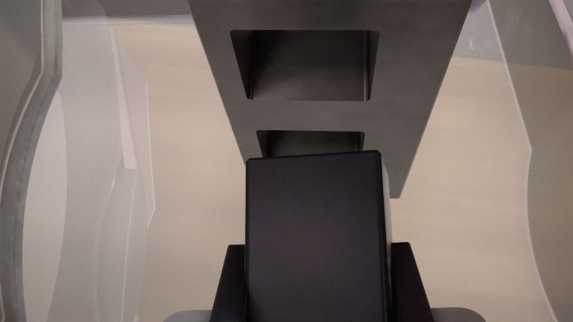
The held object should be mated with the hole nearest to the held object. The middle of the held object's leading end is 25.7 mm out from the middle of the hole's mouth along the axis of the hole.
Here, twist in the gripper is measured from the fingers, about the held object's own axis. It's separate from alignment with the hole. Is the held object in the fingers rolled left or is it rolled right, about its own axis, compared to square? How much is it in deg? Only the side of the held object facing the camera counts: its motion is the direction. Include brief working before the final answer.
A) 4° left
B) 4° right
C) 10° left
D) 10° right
Across its leading end, its midline runs from (261, 170) to (384, 162)
Square in the fingers, that would run from (260, 168) to (384, 164)
So it's rolled about 10° left
=> C

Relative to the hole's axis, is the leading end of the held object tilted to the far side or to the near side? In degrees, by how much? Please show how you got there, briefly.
Leading end at (322, 166)
30 mm back along its center line: (325, 279)
If it were straight, that would be at (319, 277)
The difference has a component of 3.6 px to the far side
At about 0.73 px/mm, that's 3.6 / 0.73 = 4.9 mm
Its rear end leans asin(4.9 / 30) = 9° that way, so its leading end points to the near side
=> near side, 9°

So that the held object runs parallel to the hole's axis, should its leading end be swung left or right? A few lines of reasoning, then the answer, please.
Leading end at (322, 166)
30 mm back along its center line: (325, 279)
If it were straight, that would be at (319, 277)
The difference has a component of 6.8 px right
At about 3.91 px/mm, that's 6.8 / 3.91 = 1.7 mm
Its rear end leans asin(1.7 / 30) = 3° that way, so its leading end points left
=> right

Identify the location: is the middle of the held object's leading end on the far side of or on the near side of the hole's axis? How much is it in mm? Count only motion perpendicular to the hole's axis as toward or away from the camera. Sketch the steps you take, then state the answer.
Leading end at (322, 166), hole at (306, 69)
Gap along the axis ≈ 25.7 mm
Pushed straight in, it lands at (324, 83)
Its miss has a component of 13.7 px to the far side
Scale that way ≈ 1.79 px/mm
Offset = 13.7 / 1.79 = 7.7 mm
=> far side, 7.7 mm

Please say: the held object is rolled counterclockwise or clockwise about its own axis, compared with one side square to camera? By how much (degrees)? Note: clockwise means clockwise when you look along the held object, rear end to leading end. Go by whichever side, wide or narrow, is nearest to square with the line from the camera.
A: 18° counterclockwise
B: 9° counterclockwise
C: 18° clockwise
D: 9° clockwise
B

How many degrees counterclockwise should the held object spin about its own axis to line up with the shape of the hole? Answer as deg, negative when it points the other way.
-9

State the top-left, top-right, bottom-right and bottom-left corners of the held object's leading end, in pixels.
(244, 157), (380, 148), (388, 174), (276, 180)

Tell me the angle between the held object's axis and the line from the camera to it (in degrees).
78°

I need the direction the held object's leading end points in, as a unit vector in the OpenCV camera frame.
[-0.02, -0.98, 0.21]

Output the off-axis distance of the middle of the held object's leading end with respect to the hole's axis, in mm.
9.3 mm
